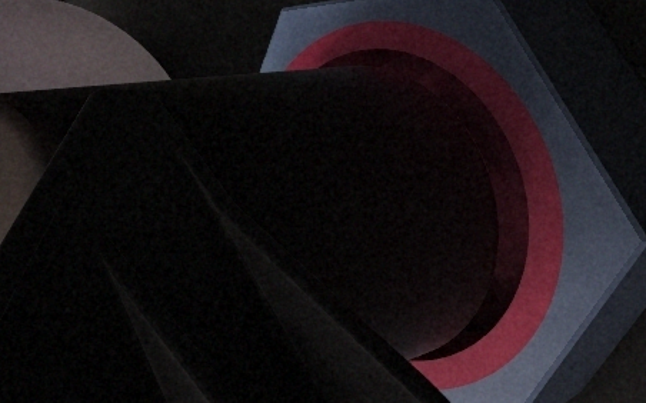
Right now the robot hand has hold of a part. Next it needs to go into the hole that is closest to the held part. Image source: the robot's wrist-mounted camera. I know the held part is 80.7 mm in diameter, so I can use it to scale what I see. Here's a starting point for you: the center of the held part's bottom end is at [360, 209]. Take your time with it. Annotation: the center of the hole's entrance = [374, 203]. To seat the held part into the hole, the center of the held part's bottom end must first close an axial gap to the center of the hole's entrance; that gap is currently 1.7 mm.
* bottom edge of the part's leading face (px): [399, 356]
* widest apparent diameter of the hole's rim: 319 px
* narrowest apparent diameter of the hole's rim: 253 px
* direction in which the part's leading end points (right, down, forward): [0.78, -0.05, 0.62]
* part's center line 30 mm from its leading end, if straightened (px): [285, 227]
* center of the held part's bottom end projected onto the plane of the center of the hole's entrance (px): [364, 208]
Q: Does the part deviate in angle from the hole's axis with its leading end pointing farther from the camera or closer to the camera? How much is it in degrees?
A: farther, 1°
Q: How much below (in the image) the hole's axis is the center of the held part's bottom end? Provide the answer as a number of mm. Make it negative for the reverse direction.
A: 1
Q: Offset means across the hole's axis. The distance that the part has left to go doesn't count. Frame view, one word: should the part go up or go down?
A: up
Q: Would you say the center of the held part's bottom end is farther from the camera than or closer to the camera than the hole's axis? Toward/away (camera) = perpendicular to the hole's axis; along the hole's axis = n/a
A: farther
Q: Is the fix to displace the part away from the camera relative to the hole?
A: No
